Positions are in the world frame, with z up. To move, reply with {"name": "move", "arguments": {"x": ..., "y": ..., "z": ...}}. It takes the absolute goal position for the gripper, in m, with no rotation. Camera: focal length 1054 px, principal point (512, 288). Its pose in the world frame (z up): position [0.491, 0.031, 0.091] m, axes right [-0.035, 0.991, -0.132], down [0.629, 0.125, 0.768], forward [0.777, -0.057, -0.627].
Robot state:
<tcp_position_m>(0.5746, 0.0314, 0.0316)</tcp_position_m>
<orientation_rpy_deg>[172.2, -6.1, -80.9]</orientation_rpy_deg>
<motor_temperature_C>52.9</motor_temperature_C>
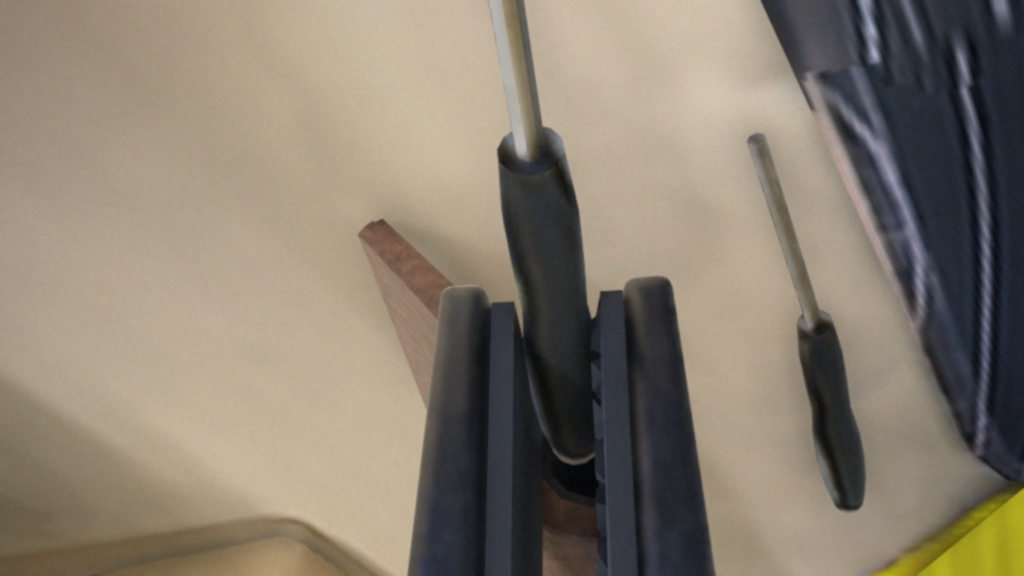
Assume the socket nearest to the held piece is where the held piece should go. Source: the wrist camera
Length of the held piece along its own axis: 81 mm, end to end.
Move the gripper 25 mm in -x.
{"name": "move", "arguments": {"x": 0.5496, "y": 0.0314, "z": 0.0316}}

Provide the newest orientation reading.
[172.2, -6.1, -80.9]

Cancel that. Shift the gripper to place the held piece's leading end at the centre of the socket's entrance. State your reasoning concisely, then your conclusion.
Now at (0.5746, 0.0314, 0.0316)
Move by (0.0024, 0.0025, -0.0007)
x: 0.5746 + 0.0024 = 0.5770
y: 0.0314 + 0.0025 = 0.0339
z: 0.0316 - 0.0007 = 0.0309
Final answer: {"name": "move", "arguments": {"x": 0.5770, "y": 0.0339, "z": 0.0309}}
